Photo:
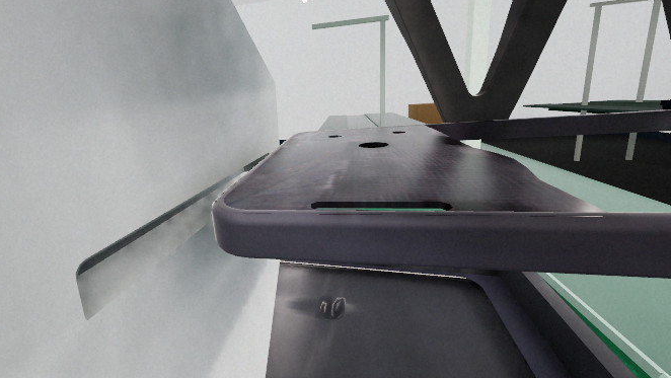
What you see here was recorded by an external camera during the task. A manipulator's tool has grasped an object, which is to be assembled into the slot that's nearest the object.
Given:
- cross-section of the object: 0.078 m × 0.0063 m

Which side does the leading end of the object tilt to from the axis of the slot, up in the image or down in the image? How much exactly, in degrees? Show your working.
Leading end at (268, 164)
50 mm back along its center line: (480, 157)
If it were straight, that would be at (485, 163)
The difference has a component of 7.2 px up in the image
At about 4.5 px/mm, that's 7.2 / 4.5 = 1.6 mm
Its rear end leans asin(1.6 / 50) = 2° that way, so its leading end points down in the image
=> 2 degrees down

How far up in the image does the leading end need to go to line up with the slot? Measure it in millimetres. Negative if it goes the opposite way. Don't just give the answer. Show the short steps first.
Leading end at (268, 164), slot at (222, 195)
Gap along the axis ≈ 11.2 mm
Pushed straight in, it lands at (230, 164)
Its miss has a component of 30.7 px up in the image
Scale that way ≈ 3.7 px/mm
Offset = 30.7 / 3.7 = 8.3 mm
=> -8.3

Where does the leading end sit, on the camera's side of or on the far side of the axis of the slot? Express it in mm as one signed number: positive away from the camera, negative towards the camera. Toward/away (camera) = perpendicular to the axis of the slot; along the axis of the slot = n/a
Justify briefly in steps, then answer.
Leading end at (268, 164), slot at (222, 195)
Gap along the axis ≈ 11.2 mm
Pushed straight in, it lands at (230, 164)
Its miss has a component of 7.0 px away from the camera
Scale that way ≈ 1.73 px/mm
Offset = 7.0 / 1.73 = 4.0 mm
=> 4.0

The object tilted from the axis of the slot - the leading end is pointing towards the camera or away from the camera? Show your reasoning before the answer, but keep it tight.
If it were straight, the object would be seen about 71° from end-on
It's seen about 74° from end-on
Its rear end leans 74 - 71 = 3° away from the camera, so its leading end points towards the camera
=> Towards

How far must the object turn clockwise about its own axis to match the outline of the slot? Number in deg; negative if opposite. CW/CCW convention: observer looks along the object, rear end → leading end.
2

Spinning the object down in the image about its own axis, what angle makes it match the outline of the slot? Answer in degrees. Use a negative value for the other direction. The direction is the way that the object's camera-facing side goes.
-2

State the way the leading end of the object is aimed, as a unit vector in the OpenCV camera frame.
[-0.97, 0.04, 0.24]

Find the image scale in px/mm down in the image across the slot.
3.8
